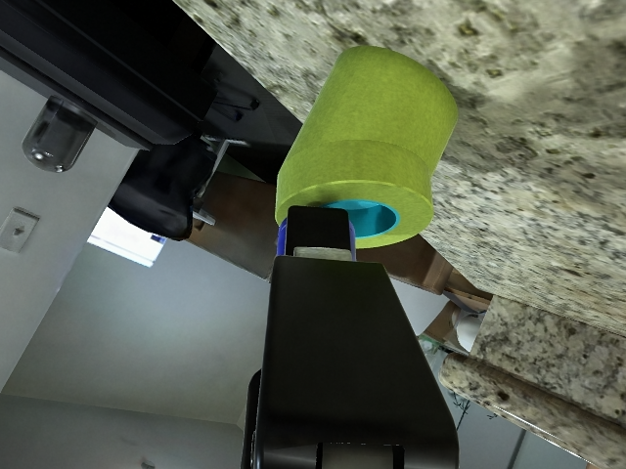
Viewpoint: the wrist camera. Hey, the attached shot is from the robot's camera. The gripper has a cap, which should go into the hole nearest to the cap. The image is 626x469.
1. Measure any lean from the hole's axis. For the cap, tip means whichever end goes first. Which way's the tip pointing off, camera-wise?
Away from the camera.
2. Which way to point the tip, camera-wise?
Toward the camera.
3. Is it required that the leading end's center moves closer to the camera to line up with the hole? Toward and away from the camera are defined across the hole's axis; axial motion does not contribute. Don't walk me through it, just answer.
No
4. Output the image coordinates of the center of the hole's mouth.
(353, 220)
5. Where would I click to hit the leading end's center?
(316, 234)
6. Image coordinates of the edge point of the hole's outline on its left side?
(310, 220)
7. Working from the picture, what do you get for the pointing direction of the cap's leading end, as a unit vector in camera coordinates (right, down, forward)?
[0.02, -0.73, 0.68]
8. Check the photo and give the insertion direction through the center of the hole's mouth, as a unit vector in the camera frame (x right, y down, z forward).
[0.02, -0.92, 0.39]
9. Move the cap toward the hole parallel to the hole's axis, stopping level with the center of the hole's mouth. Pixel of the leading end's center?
(317, 216)
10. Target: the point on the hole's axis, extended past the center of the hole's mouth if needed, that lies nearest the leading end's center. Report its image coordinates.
(353, 238)
